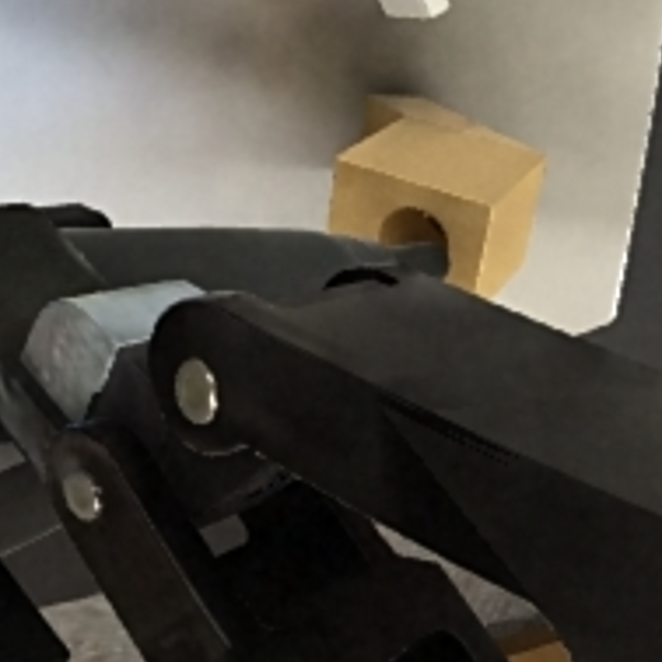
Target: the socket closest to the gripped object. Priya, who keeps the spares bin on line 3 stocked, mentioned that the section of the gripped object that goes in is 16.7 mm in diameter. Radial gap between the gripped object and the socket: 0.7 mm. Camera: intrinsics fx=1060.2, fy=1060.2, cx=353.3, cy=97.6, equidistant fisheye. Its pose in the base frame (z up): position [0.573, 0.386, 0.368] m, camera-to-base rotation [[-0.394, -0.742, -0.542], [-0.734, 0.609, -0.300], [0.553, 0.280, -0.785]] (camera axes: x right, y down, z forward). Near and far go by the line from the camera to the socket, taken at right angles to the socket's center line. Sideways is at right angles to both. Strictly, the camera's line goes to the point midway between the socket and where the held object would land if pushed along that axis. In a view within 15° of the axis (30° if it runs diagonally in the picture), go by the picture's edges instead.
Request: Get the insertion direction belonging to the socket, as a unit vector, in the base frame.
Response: [-0.48, -0.72, -0.49]
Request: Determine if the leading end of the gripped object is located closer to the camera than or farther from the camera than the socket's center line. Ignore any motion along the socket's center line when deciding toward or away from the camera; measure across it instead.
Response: closer
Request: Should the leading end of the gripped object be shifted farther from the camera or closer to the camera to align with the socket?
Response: farther
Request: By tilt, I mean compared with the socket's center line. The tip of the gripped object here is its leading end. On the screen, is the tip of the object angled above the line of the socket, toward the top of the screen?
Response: No
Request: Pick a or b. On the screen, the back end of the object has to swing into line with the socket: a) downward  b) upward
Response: a
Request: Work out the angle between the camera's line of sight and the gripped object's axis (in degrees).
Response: 30
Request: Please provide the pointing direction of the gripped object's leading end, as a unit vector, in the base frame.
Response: [-0.66, -0.65, -0.38]
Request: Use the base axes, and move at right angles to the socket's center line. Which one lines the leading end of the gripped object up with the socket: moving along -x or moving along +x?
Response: +x
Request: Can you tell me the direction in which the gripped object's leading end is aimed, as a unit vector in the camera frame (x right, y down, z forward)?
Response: [0.53, -0.02, 0.85]
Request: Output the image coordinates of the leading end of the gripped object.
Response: (431, 263)
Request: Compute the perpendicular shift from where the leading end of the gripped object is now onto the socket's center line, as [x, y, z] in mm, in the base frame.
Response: [2.5, 2.8, -6.5]
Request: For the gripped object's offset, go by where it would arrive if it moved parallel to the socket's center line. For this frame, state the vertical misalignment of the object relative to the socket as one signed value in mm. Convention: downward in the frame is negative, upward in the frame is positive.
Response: -6 mm
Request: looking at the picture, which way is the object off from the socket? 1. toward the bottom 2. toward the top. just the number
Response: 1
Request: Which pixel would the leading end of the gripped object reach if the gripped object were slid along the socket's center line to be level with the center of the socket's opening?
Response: (442, 252)
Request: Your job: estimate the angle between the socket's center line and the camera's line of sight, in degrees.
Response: 32
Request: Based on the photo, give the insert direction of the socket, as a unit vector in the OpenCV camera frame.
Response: [0.45, -0.22, 0.87]
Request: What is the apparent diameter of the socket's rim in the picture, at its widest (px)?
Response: 76
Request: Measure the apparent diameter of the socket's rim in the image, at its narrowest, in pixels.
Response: 64
